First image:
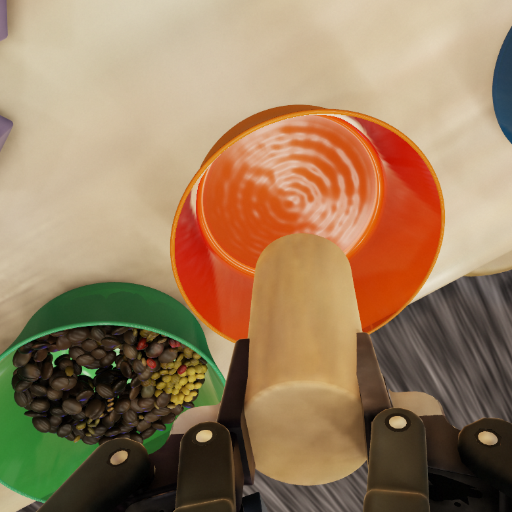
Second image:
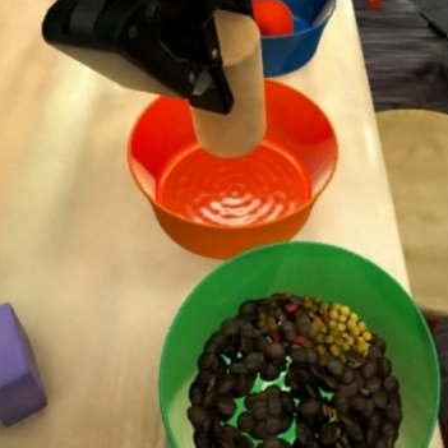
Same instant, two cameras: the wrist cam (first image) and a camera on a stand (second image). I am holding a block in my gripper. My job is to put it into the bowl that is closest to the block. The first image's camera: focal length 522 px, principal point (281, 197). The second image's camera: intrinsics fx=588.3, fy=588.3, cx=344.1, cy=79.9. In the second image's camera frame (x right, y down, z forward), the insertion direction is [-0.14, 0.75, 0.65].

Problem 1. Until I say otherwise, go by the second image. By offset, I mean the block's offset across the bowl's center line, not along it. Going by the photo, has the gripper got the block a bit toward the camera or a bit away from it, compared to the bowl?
A bit toward the camera, 8.0 mm.
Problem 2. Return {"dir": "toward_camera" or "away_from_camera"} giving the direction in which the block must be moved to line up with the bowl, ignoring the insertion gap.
{"dir": "away_from_camera"}
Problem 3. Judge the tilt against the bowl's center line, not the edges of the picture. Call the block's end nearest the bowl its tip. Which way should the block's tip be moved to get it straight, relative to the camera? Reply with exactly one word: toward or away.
toward
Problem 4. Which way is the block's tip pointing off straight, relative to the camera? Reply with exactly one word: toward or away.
away
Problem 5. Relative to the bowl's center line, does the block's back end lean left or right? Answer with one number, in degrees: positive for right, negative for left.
-6
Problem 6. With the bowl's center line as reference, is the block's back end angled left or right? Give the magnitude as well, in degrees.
6° left
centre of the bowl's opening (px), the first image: (313, 246)
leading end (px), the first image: (303, 274)
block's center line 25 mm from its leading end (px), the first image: (302, 313)
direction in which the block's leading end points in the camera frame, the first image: [0.05, -0.43, 0.90]
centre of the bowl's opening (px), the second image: (236, 141)
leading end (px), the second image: (231, 129)
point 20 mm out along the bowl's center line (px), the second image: (237, 117)
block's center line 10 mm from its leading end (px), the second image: (229, 119)
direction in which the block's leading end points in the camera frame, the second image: [-0.06, 0.60, 0.79]
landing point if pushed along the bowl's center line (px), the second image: (230, 151)
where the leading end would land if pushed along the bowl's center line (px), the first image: (294, 249)
